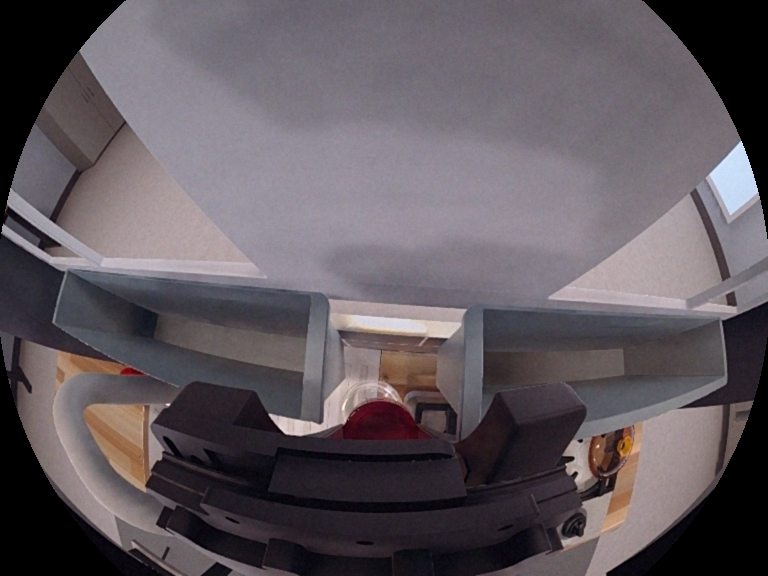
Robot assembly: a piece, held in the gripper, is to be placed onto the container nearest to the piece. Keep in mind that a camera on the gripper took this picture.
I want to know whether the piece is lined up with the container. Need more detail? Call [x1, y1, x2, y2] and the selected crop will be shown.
[300, 340, 470, 510]
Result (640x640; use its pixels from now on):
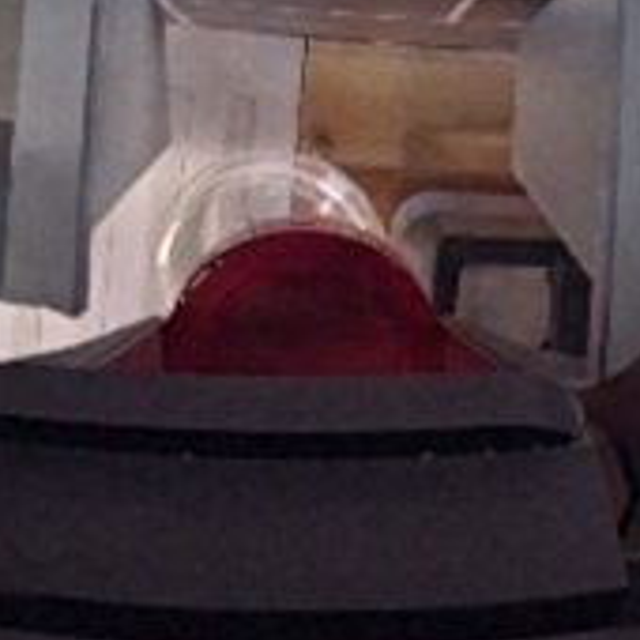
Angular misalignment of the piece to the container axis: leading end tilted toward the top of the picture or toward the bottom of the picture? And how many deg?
Up, 3 degrees
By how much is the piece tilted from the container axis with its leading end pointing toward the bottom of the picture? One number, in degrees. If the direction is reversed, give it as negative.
-3
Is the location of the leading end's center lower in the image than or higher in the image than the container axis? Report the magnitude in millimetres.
Lower, 10.8 mm
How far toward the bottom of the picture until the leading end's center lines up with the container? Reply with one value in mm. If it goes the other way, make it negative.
-10.8
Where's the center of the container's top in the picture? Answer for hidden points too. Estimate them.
(262, 276)
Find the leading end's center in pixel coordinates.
(303, 341)
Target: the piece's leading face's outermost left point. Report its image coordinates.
(170, 338)
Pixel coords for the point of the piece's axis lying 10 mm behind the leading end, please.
(303, 356)
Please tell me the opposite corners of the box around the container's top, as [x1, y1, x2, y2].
[155, 172, 370, 378]
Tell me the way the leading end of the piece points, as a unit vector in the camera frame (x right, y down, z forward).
[0.00, 0.29, 0.96]
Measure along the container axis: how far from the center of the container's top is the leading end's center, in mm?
Hard to tell when looking along the axis: roughly 1 to 20 mm. A side view would settle it.
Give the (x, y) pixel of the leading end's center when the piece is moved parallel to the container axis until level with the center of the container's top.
(304, 337)
